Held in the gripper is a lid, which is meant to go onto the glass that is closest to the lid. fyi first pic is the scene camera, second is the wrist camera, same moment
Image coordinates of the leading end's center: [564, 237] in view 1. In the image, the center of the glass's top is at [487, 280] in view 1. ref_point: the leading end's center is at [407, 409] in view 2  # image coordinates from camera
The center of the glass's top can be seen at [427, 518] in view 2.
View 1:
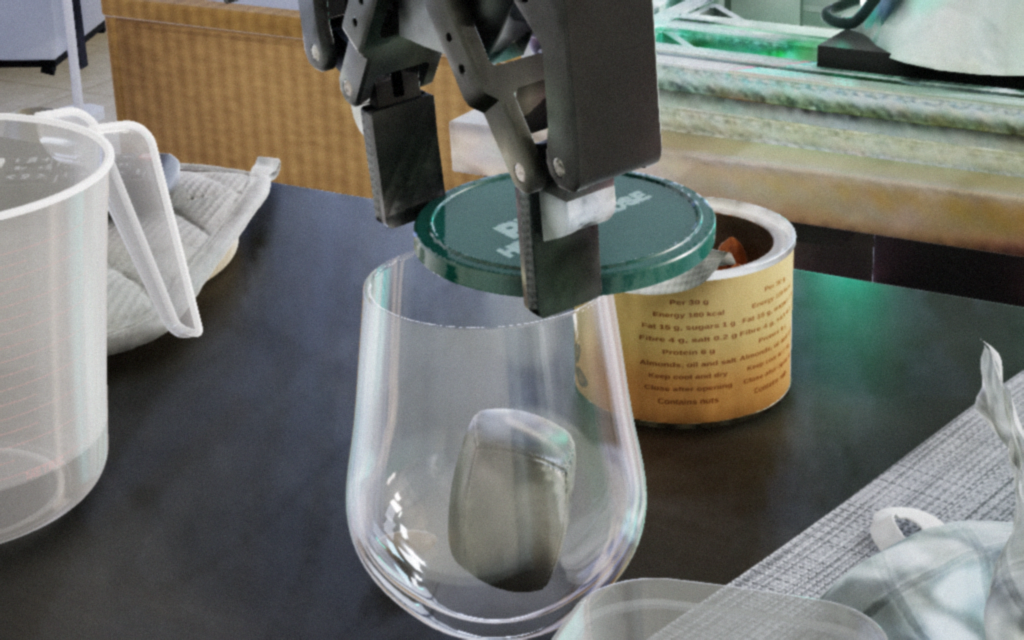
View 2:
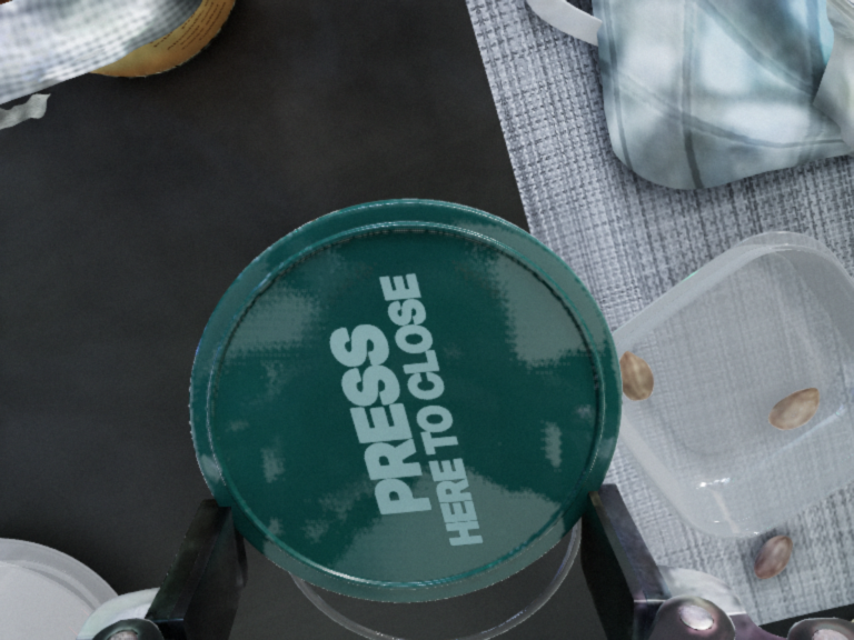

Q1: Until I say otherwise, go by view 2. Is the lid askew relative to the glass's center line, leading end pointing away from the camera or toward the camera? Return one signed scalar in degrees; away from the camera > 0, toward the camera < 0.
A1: -1
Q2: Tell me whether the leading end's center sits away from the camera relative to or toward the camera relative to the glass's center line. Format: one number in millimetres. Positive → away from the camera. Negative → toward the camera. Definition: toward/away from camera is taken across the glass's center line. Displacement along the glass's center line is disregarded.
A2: -28.7
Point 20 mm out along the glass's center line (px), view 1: [484, 214]
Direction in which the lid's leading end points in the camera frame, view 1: [0.04, 0.91, 0.42]
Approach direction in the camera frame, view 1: [0.03, 0.92, 0.39]
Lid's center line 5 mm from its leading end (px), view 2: [406, 419]
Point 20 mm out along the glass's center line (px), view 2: [425, 571]
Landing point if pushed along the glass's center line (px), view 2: [408, 399]
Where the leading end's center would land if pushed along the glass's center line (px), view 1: [564, 255]
